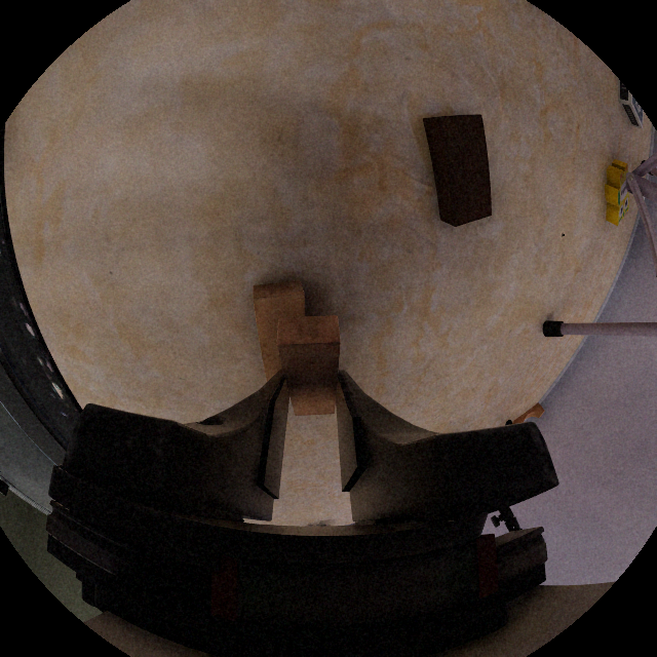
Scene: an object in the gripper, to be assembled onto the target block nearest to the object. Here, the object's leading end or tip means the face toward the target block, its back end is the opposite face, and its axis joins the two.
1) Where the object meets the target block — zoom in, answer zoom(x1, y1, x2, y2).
zoom(180, 250, 390, 460)
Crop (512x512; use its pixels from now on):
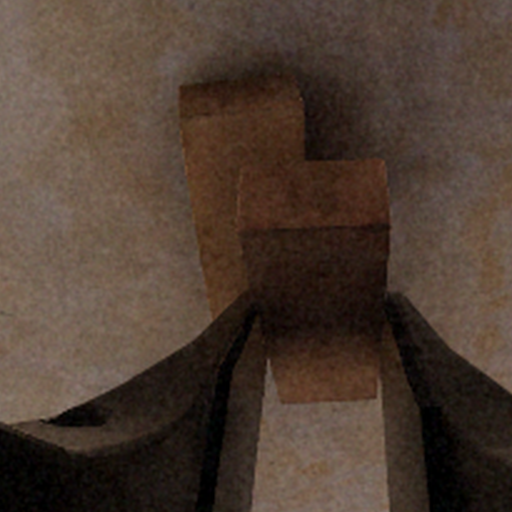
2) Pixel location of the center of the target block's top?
[254, 256]
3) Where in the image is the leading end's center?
[320, 277]
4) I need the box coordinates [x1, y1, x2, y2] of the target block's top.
[175, 102, 313, 367]
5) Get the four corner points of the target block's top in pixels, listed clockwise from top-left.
[175, 117], [306, 102], [313, 353], [219, 367]
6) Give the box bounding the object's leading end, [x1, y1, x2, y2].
[240, 157, 384, 354]
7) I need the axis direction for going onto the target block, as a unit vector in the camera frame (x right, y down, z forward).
[-0.25, -0.58, 0.78]
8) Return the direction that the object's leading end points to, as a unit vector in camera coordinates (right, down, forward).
[-0.07, -0.76, 0.64]
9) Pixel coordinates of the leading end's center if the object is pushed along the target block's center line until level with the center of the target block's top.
[311, 247]
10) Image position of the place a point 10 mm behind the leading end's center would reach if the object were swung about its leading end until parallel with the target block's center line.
[330, 310]
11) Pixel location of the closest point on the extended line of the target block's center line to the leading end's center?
[260, 287]
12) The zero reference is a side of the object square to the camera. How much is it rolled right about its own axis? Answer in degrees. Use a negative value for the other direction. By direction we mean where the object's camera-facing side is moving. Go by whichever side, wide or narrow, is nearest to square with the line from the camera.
-1
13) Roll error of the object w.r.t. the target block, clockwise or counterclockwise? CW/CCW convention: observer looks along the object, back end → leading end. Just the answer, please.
Counterclockwise
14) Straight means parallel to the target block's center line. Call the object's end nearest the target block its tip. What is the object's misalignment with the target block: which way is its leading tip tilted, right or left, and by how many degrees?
Right, 11 degrees
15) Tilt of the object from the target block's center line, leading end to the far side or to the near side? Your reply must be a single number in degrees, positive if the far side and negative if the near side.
-12
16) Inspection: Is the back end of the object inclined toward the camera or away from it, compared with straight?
The back end is inclined 12° away from the camera.
